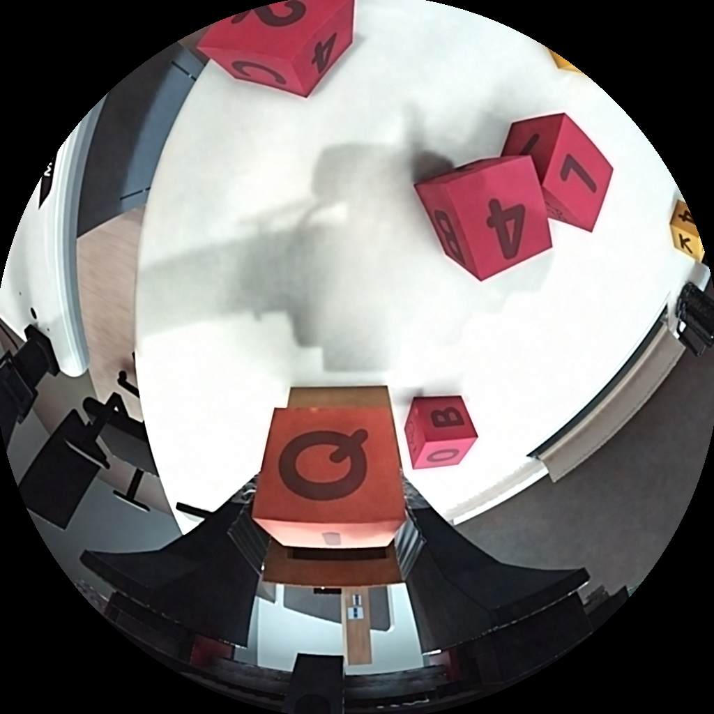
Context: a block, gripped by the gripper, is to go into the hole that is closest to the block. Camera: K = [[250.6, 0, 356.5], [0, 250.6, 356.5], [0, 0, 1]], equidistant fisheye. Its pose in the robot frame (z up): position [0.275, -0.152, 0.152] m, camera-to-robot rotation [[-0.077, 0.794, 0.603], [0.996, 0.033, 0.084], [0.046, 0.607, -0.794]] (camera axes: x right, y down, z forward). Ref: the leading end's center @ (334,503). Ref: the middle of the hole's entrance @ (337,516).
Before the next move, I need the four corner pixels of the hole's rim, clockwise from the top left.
(293,475), (380,474), (389,557), (287,558)
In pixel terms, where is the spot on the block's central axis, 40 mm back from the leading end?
(330,469)
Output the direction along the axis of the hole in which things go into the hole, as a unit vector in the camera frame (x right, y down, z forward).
[-0.01, 0.79, 0.61]
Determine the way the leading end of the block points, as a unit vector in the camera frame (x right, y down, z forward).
[-0.03, 0.80, 0.60]
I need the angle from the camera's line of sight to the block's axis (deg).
19.7°
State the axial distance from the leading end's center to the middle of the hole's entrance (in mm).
16.8 mm
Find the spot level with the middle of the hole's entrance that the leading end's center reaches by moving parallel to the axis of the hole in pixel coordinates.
(336,512)
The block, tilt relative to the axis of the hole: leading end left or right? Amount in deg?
left, 1.1°
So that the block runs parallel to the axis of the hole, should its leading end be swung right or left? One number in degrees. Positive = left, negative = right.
-1.1
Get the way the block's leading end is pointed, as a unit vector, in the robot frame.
[1.00, 0.04, 0.01]
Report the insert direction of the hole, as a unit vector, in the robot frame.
[1.00, 0.06, 0.00]
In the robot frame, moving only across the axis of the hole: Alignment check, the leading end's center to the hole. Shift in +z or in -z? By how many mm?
+z, 2.6 mm
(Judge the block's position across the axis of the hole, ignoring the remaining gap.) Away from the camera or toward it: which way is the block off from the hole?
away
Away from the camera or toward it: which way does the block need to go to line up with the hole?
toward
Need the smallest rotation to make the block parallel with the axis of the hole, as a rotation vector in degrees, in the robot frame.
[0, 0, 1]
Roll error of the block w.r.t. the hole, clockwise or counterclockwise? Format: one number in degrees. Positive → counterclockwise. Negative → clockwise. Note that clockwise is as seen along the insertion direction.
-0.1
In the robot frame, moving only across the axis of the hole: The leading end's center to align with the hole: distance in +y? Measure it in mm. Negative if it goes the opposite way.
0.5
